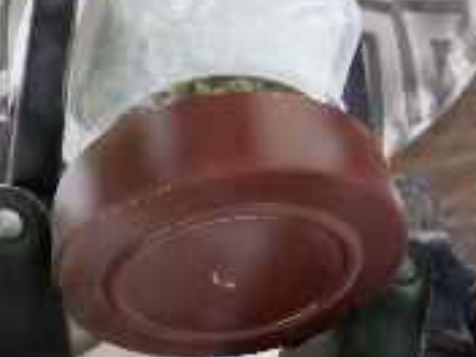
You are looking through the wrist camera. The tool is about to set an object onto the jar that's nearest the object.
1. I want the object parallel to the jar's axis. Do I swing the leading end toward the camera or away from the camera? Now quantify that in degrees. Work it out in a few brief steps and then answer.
If it were straight, the object would be seen about 44° from end-on
It's seen about 53° from end-on
Its rear end leans 53 - 44 = 9° away from the camera, so its leading end points toward the camera
Answer: away, 9 deg
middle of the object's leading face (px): (222, 205)
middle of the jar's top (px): (219, 175)
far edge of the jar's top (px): (232, 265)
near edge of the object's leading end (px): (205, 93)
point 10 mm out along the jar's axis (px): (226, 225)
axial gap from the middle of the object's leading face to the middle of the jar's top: 6.1 mm
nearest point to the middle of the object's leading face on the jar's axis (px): (223, 204)
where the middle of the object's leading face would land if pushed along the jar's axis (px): (218, 175)
